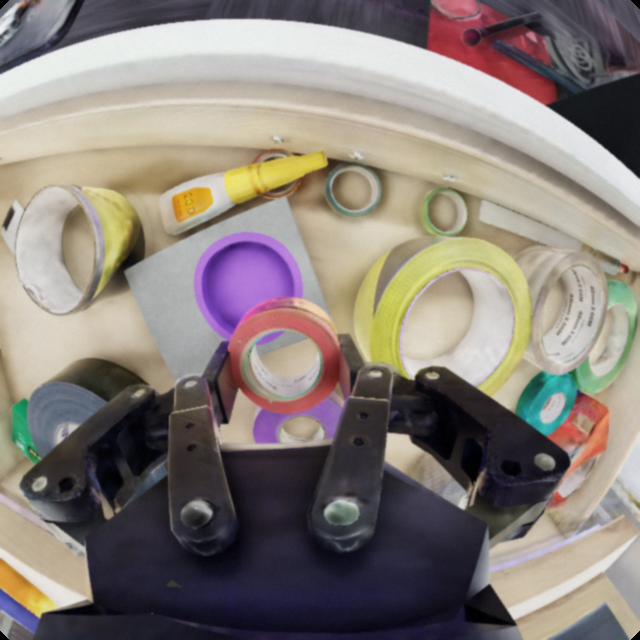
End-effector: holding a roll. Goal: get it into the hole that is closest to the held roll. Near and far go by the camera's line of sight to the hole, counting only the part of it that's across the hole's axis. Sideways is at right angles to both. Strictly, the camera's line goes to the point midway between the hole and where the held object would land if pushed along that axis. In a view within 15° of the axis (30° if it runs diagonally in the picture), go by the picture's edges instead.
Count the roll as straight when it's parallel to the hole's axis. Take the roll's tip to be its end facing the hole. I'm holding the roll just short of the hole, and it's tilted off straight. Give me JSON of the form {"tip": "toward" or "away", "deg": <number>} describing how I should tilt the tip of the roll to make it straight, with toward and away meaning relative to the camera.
{"tip": "away", "deg": 3}

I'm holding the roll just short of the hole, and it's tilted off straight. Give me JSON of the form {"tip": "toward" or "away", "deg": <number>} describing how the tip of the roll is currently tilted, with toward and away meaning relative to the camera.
{"tip": "toward", "deg": 3}

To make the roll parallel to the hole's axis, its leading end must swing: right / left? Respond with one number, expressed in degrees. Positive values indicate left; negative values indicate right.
-3

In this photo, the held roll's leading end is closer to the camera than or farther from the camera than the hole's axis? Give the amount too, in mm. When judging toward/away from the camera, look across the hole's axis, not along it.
farther, 10.4 mm

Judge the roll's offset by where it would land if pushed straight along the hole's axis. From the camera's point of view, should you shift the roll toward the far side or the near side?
The near side

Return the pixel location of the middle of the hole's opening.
(246, 290)

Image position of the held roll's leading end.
(286, 348)

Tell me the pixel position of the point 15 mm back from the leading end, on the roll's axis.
(286, 363)

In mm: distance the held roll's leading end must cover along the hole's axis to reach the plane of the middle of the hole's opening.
Can't tell exactly when looking along the axis: roughly 29 to 47 mm. A side view would settle it.

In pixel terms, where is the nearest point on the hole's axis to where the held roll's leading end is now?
(234, 304)

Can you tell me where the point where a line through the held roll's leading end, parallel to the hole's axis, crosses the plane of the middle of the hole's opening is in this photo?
(289, 327)

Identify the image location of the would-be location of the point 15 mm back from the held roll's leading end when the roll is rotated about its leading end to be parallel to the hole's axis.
(285, 361)

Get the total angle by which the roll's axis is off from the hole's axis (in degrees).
4°
